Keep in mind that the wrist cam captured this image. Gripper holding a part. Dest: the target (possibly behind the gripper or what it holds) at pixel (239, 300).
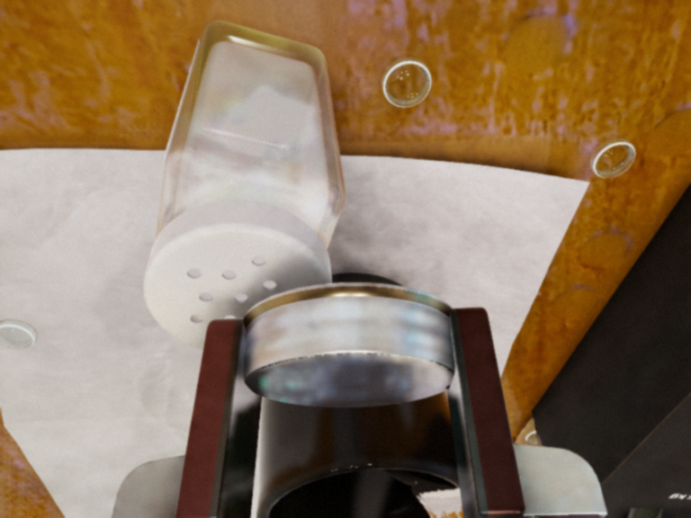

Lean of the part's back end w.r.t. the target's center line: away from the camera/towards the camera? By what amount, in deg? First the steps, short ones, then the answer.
If it were straight, the part would be seen about 49° from end-on
It's seen about 70° from end-on
Its back end leans 70 - 49 = 21° away from the camera, so its leading end points towards the camera
So: Away, 21°
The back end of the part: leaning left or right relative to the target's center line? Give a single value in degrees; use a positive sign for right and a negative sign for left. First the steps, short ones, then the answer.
Leading end at [349, 325]
10 mm back along its center line: [350, 372]
If it were straight, that would be at [354, 363]
The difference has a component of 2.2 px left
At about 5.06 px/mm, that's 2.2 / 5.06 = 0.4 mm
Its back end leans asin(0.4 / 10) = 2° that way, so its leading end points right
So: -2
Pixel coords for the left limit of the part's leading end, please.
[242, 324]
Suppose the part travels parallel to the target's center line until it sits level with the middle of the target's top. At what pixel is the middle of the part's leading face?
[346, 294]
